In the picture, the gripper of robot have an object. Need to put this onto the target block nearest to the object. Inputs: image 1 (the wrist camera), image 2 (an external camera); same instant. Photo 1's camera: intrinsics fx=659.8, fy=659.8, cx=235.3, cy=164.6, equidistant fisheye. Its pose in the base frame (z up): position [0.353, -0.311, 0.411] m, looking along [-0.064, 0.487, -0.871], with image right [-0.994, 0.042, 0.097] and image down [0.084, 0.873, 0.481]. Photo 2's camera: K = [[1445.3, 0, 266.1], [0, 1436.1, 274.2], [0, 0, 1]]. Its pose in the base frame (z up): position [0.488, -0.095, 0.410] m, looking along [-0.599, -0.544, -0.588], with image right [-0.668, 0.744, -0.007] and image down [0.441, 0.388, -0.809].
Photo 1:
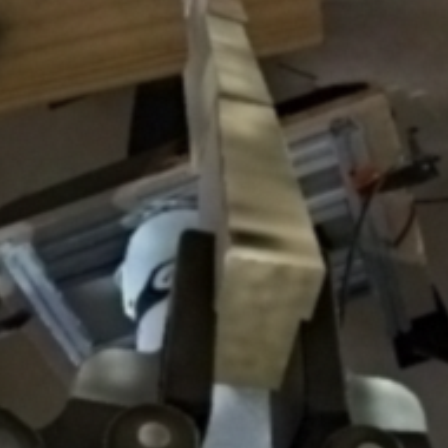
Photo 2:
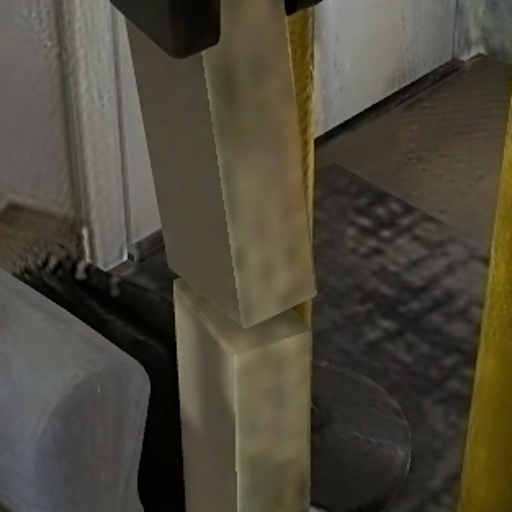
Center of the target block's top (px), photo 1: (232, 139)
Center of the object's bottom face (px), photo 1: (235, 148)
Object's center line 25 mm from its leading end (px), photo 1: (241, 191)
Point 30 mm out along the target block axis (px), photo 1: (245, 200)
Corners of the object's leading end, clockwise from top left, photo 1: (215, 97), (274, 107), (253, 196), (197, 187)
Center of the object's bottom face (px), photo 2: (241, 281)
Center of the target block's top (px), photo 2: (240, 303)
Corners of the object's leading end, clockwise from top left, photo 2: (167, 268), (238, 236), (319, 296), (244, 331)
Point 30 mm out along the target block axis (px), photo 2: (237, 156)
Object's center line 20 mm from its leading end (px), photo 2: (228, 182)
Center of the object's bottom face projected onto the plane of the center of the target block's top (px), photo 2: (242, 303)
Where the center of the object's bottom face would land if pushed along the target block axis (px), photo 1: (233, 140)
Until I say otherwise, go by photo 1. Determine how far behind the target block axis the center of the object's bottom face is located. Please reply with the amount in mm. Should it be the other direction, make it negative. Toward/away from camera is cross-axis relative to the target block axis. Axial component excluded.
0.1
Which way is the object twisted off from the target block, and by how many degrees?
Counterclockwise, 6.0°
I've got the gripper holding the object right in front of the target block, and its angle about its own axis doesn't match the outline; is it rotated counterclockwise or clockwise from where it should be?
It's rotated 6.0° counterclockwise from where it should be.
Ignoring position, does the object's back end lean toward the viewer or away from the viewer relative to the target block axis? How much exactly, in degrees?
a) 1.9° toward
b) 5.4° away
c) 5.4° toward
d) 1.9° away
c
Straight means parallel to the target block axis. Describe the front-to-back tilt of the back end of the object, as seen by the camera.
Leaning toward the camera
